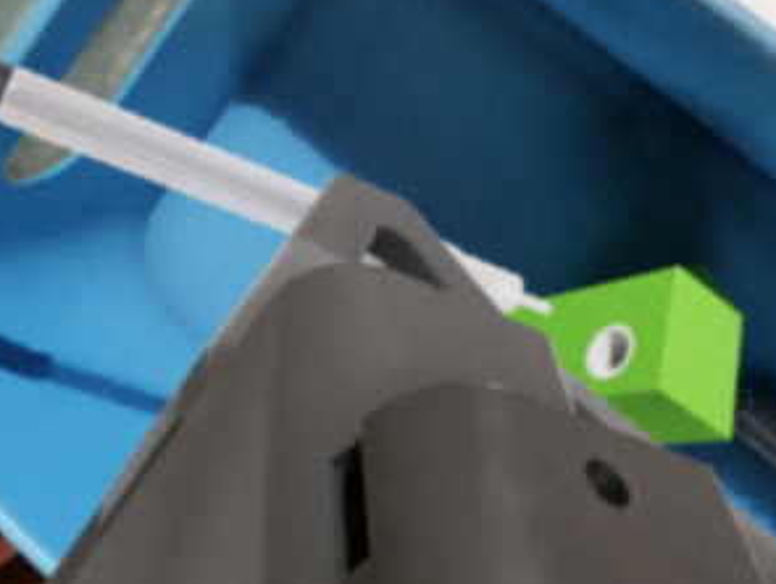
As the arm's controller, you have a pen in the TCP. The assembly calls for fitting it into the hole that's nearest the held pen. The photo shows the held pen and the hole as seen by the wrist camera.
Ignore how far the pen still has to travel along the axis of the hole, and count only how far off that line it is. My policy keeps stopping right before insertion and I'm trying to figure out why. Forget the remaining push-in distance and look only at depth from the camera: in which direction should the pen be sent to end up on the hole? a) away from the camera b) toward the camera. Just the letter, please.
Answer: a
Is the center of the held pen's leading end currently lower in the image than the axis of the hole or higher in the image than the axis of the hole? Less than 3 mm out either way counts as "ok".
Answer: ok
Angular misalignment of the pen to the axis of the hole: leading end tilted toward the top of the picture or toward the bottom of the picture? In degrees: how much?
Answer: Up, 11.4°
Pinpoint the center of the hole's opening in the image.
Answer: [609, 351]
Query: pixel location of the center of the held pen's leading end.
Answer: [550, 309]
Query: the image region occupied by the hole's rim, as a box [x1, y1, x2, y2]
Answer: [590, 329, 629, 373]
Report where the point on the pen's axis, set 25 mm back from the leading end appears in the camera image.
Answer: [435, 264]
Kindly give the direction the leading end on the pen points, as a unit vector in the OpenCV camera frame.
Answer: [0.86, 0.37, 0.35]
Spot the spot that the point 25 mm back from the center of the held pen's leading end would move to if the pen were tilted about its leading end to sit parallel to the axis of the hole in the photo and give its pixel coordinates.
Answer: [449, 238]
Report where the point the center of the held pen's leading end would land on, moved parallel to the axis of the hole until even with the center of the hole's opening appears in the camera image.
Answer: [616, 356]
